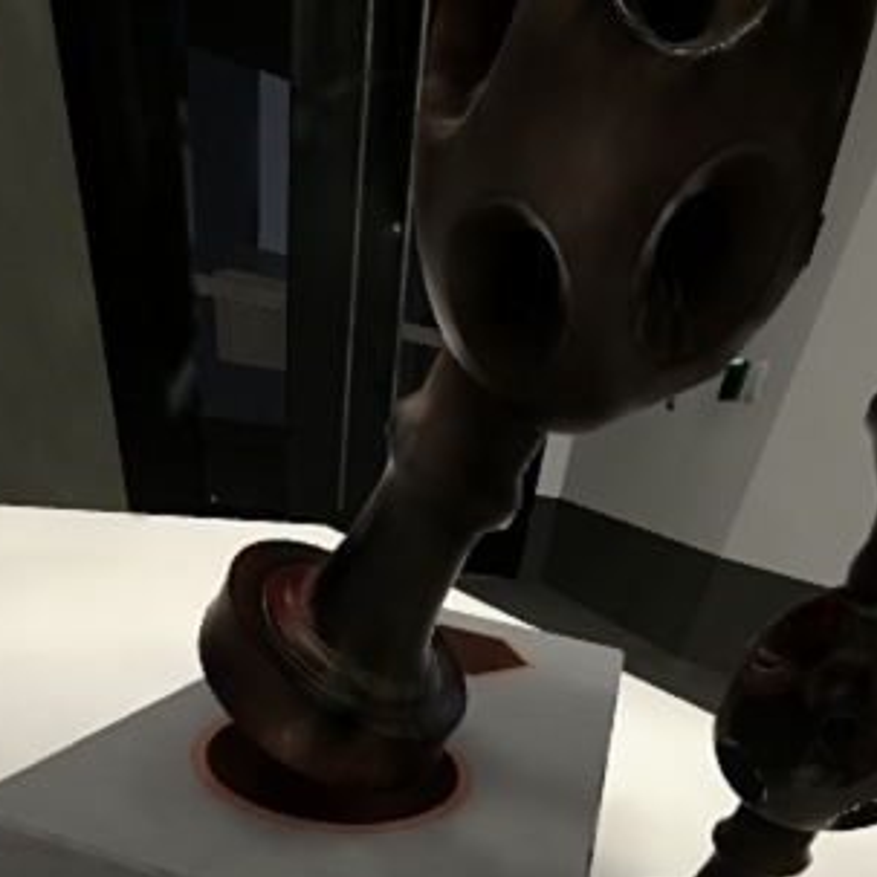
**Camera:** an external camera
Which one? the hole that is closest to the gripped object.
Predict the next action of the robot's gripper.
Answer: Tilt the gripped object's tail end 22 deg left and 17 deg to the far side, pivoting on its bottom. Move the gripped object 2 mm right and 2 mm to the near side. Then push it straight in.
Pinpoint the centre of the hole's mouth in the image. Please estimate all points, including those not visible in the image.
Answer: [336, 757]
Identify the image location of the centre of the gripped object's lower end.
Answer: [326, 696]
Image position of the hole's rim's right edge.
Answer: [458, 769]
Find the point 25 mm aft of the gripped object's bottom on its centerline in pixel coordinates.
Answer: [439, 489]
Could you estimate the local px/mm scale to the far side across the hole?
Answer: 3.6
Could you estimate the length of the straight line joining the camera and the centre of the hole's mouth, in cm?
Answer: 8.0 cm
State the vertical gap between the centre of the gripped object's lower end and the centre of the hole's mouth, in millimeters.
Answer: 7
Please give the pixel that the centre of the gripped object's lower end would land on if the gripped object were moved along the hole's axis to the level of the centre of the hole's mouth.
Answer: [324, 750]
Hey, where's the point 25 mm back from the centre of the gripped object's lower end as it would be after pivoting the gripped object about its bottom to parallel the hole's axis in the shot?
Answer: [338, 427]
